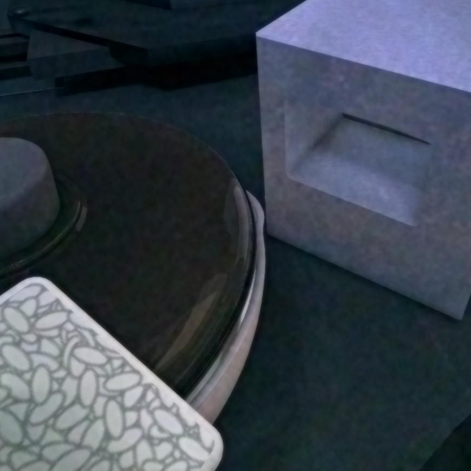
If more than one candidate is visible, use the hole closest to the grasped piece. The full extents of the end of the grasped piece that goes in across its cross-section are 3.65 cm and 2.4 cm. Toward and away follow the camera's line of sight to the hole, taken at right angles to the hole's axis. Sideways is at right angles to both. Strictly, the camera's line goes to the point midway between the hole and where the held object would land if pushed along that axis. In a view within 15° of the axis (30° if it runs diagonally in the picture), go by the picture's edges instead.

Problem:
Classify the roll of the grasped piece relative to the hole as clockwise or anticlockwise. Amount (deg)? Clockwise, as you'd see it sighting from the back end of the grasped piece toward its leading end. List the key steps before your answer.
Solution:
Across its leading end, its midline runs from x=33, y=310 to x=208, y=464
Matched to the hole, that would run from x=34, y=334 to x=214, y=442
So it's rolled about 21° clockwise
Answer: Clockwise, 21°

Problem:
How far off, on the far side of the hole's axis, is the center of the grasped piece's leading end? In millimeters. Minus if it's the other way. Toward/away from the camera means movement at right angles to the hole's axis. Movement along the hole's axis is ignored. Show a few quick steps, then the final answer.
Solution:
Leading end at x=117, y=384, hole at x=351, y=161
Gap along the axis ≈ 76.5 mm
Pushed straight in, it lands at x=344, y=127
Its miss has a component of 21.7 px nearer to the camera
Scale that way ≈ 2.8 px/mm
Offset = 21.7 / 2.8 = 7.8 mm
Answer: -7.8

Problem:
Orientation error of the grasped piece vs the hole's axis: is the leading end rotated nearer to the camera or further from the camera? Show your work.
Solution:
Leading end at x=117, y=384
10 mm back along its center line: x=60, y=444
If it were straight, that would be at x=60, y=448
The difference has a component of 1.9 px nearer to the camera
At about 1.22 px/mm, that's 1.9 / 1.22 = 1.6 mm
Its back end leans asin(1.6 / 10) = 9° that way, so its leading end points further from the camera
Answer: Further

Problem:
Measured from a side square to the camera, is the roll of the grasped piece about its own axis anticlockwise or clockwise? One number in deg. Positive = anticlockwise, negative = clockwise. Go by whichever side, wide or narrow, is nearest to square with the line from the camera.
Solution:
10

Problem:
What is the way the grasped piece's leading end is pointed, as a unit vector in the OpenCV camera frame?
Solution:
[0.44, -0.38, 0.81]

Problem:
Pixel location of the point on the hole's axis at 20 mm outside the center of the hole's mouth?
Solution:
x=314, y=207

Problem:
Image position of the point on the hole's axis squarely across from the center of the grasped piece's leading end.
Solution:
x=141, y=425
